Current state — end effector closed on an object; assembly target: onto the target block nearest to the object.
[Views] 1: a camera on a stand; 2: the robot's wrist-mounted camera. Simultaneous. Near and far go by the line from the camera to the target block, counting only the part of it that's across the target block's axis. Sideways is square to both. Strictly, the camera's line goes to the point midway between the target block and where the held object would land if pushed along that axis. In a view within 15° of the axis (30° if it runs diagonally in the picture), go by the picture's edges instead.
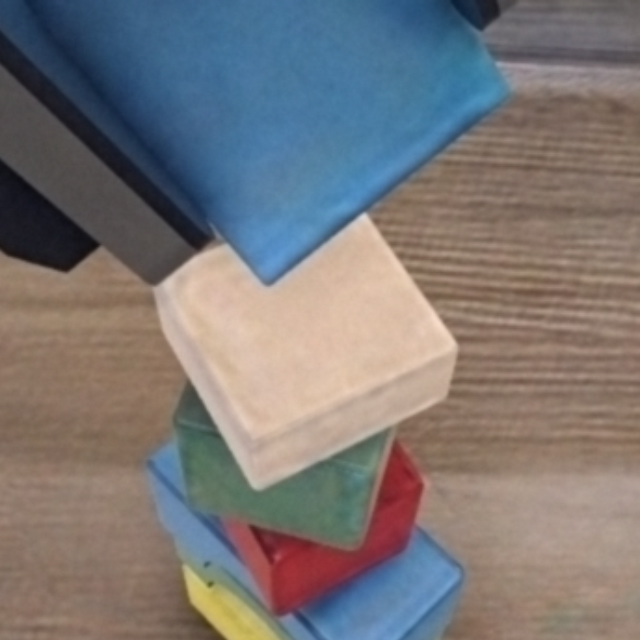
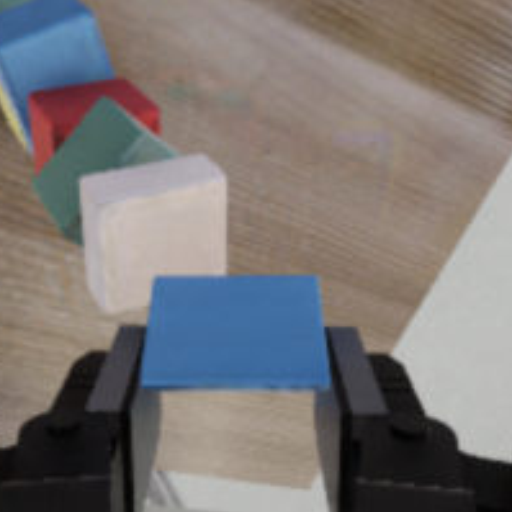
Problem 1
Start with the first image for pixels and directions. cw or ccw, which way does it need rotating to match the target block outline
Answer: cw
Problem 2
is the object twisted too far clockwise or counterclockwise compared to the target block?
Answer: counterclockwise
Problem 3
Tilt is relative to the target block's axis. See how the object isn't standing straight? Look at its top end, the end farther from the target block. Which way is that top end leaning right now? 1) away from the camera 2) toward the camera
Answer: 2
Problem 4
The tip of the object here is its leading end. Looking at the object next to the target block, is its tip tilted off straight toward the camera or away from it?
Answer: Its tip is tilted off away from the camera.
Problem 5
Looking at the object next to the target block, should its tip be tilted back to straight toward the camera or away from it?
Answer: Its tip should be tilted back toward the camera.
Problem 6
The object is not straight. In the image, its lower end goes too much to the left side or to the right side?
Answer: right
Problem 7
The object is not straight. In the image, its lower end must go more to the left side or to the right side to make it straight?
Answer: left
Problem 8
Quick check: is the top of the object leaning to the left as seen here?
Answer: Yes.
